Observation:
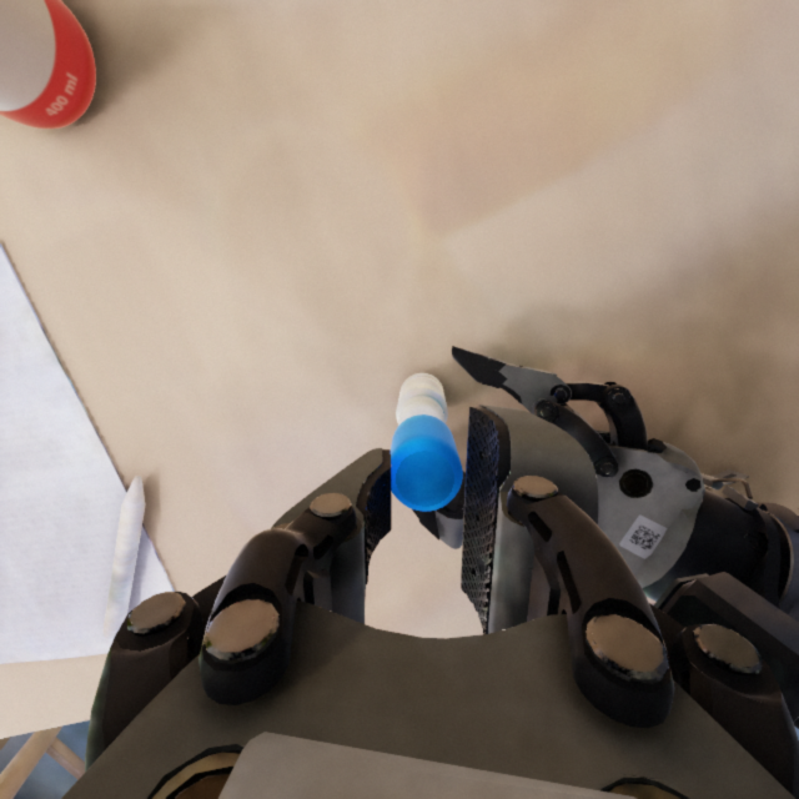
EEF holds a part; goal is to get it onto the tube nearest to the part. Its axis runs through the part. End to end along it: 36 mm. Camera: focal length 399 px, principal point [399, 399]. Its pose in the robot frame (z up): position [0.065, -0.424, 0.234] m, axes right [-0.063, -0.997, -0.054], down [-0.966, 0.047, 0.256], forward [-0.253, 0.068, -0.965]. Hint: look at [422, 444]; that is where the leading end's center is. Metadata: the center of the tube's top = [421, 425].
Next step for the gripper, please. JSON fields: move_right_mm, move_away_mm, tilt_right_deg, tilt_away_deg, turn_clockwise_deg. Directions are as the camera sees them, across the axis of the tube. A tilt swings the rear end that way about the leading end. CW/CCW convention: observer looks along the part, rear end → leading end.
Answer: {"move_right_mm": -0.3, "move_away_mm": 0.6, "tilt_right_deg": -1, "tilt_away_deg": 4, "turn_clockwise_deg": 0}
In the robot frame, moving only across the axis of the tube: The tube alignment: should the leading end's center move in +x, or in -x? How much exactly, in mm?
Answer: -x, 0.5 mm
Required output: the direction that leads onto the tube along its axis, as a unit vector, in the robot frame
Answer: [0.00, 0.00, -1.00]
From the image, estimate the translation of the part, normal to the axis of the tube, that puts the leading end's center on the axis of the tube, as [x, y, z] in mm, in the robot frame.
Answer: [-0.5, 0.3, 0.0]
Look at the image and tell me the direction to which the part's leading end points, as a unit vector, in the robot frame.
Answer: [-0.07, 0.02, -1.00]
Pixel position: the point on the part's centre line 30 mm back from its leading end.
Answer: [424, 472]
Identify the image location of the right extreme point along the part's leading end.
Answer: [453, 444]
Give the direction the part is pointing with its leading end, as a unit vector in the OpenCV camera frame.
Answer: [0.04, -0.19, 0.98]
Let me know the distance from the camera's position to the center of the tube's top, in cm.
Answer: 18.4 cm
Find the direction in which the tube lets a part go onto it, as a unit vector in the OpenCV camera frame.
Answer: [0.05, -0.26, 0.97]
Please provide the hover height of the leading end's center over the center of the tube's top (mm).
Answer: 25.4 mm
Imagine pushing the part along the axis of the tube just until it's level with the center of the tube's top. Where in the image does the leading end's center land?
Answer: [422, 424]
